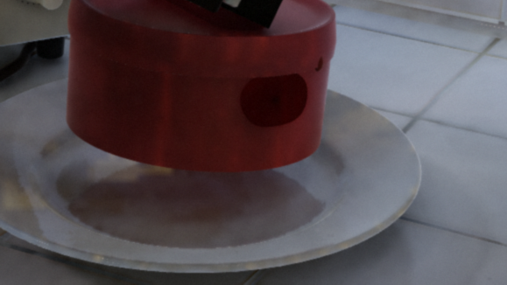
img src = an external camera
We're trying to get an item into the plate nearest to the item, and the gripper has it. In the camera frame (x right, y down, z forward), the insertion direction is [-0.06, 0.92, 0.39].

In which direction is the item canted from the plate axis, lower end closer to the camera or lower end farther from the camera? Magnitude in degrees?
Closer, 5°

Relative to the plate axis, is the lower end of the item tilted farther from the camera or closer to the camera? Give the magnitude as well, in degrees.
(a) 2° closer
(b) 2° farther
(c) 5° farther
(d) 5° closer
d

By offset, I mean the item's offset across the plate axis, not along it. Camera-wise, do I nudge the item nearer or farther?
nearer

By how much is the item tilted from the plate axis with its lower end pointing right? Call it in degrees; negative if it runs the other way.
-3

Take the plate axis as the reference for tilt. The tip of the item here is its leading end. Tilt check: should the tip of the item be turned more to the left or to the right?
right

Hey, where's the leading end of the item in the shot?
(194, 126)

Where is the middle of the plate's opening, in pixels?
(189, 152)

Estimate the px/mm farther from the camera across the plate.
0.9

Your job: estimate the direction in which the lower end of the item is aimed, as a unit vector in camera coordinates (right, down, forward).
[-0.12, 0.95, 0.30]

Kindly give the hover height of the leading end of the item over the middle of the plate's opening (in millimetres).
7.4 mm

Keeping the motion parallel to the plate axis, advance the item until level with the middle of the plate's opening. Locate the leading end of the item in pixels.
(194, 140)
